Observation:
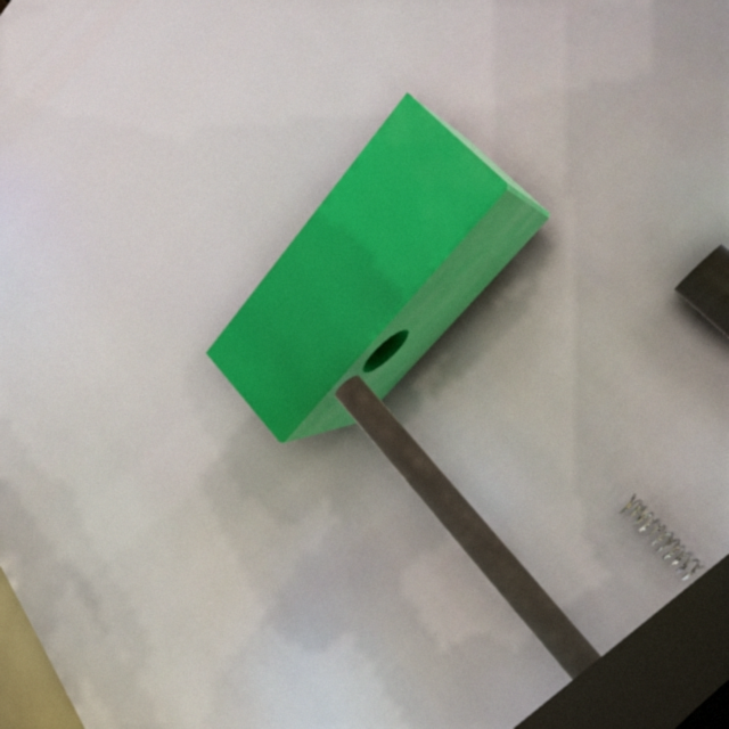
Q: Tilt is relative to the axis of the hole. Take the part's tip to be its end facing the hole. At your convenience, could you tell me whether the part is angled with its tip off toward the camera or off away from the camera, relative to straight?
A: Away
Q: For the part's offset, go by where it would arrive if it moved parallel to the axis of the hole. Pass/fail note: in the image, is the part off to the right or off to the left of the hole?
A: Off to the left
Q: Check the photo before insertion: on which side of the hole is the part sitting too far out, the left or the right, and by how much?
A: The left, 8 mm
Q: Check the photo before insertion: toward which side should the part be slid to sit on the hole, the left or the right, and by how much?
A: The right, 8 mm
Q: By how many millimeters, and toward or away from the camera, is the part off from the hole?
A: 21 mm toward the camera.
